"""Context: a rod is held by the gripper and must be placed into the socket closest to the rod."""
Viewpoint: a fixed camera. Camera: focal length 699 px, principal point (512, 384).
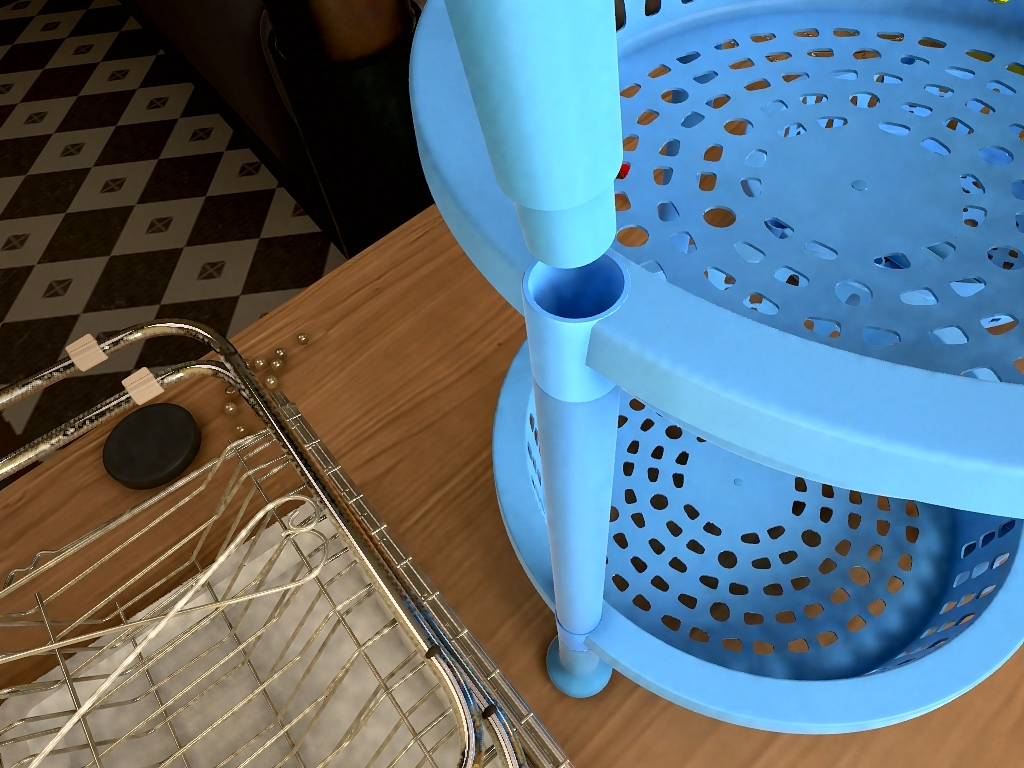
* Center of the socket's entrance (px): (576, 281)
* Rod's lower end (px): (570, 232)
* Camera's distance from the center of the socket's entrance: 14.8 cm
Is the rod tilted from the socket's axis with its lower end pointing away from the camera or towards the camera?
Away
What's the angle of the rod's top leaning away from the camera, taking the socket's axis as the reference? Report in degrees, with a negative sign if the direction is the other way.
-7
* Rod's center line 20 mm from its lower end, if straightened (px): (568, 141)
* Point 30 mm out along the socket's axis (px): (574, 162)
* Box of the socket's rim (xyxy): [529, 248, 623, 317]
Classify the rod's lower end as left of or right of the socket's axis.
Left
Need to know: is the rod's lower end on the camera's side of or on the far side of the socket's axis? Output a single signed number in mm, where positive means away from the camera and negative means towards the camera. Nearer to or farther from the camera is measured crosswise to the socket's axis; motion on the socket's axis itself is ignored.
-2.6
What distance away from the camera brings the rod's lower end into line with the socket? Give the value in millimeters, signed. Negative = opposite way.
2.6
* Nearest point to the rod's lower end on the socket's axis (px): (575, 222)
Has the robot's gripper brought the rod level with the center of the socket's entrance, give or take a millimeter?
No
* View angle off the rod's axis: 40°
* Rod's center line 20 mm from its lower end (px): (556, 153)
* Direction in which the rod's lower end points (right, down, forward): [0.18, 0.45, 0.87]
